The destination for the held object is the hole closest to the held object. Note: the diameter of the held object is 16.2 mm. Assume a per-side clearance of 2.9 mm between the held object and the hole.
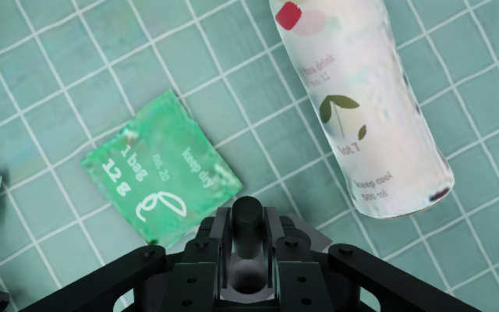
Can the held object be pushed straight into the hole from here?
Not yet. Swing the held object's tail end 19° farther from the camera, pivoting on its leading end. Shift the held object 10.1 mm closer to the camera. Then slide it straight in.

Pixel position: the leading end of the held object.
(247, 244)

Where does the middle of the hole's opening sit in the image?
(248, 275)

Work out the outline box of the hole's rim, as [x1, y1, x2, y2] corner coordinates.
[228, 259, 268, 294]

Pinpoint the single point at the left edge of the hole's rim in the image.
(228, 276)

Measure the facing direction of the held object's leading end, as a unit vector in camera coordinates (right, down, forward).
[0.00, 0.61, 0.79]

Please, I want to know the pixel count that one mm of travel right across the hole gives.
1.8

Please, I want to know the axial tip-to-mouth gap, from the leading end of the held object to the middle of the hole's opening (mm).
13.2

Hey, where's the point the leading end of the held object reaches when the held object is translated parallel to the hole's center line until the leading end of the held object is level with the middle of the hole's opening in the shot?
(247, 260)
